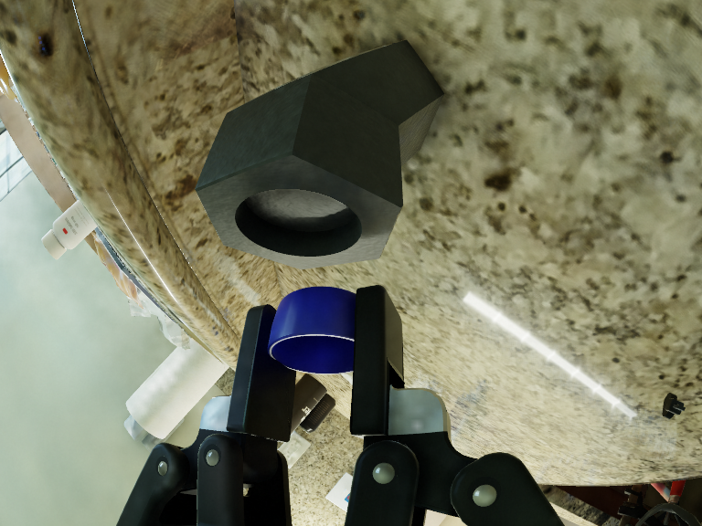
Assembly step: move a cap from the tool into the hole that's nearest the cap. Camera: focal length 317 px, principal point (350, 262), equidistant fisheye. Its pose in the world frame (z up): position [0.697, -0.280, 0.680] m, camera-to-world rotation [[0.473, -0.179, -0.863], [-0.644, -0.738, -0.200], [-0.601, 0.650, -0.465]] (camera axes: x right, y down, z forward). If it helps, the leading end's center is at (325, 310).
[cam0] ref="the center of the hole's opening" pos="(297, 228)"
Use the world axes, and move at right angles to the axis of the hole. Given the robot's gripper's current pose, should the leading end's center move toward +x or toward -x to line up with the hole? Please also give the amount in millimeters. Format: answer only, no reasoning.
10.2 mm +x
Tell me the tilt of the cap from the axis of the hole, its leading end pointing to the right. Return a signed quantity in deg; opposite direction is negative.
1
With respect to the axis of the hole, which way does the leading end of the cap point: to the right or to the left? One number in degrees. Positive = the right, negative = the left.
1
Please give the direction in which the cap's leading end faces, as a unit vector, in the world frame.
[-0.38, 0.44, -0.81]
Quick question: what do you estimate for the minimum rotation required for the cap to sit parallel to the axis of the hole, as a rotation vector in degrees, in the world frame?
[5, -10, -8]
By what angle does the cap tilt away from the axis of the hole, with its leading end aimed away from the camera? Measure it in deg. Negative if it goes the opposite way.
14
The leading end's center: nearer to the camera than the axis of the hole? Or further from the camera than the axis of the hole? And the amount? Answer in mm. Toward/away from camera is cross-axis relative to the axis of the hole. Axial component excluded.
15.0 mm further
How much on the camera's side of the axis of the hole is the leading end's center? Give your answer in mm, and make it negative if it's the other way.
-15.0
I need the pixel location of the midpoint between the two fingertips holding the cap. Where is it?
(325, 312)
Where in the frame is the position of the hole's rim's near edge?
(298, 189)
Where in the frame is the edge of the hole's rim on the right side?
(362, 235)
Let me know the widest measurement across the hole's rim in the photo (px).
128
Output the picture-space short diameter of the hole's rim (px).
66
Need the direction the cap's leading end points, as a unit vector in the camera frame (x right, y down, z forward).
[0.02, -0.79, 0.62]
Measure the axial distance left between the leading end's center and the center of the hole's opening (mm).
17.9
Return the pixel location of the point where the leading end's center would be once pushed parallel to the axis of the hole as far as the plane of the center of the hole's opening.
(329, 255)
